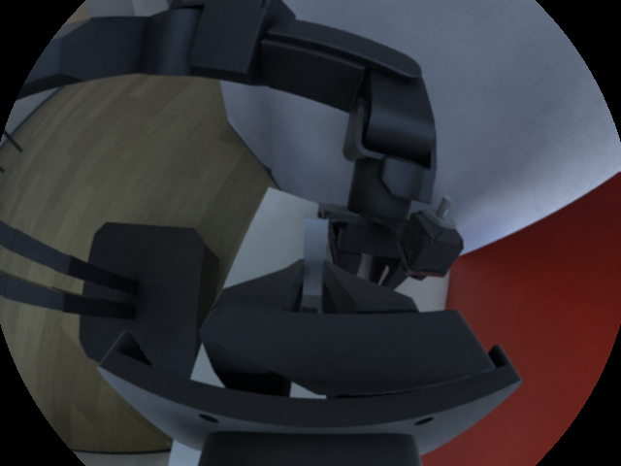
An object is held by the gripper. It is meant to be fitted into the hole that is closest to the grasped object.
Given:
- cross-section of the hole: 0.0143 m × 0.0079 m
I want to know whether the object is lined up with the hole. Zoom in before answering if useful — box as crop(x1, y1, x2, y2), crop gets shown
crop(210, 230, 350, 370)
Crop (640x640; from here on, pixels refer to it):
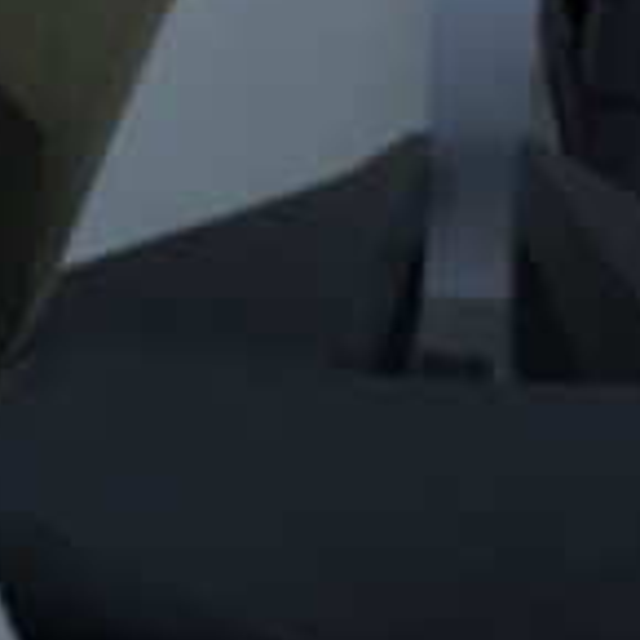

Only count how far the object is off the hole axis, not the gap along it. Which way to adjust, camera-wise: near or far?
Far.

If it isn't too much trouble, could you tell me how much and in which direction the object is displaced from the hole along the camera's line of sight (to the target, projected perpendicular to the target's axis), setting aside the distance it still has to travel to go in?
4 mm toward the camera

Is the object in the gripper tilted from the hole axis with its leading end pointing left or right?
right

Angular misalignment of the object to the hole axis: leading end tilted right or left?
right

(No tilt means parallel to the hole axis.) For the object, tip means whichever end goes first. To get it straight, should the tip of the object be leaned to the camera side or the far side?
Lean it 12° to the camera side.

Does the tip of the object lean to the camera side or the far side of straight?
It leans to the far side, by 12°.
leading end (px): (464, 283)
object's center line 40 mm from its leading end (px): (482, 25)
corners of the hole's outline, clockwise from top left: (397, 346), (487, 359), (489, 386), (395, 372)
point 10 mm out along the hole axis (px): (454, 309)
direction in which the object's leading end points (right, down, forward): [-0.05, 0.92, 0.38]
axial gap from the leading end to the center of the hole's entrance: 17 mm
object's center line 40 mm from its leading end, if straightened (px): (517, 11)
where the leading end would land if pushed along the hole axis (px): (445, 380)
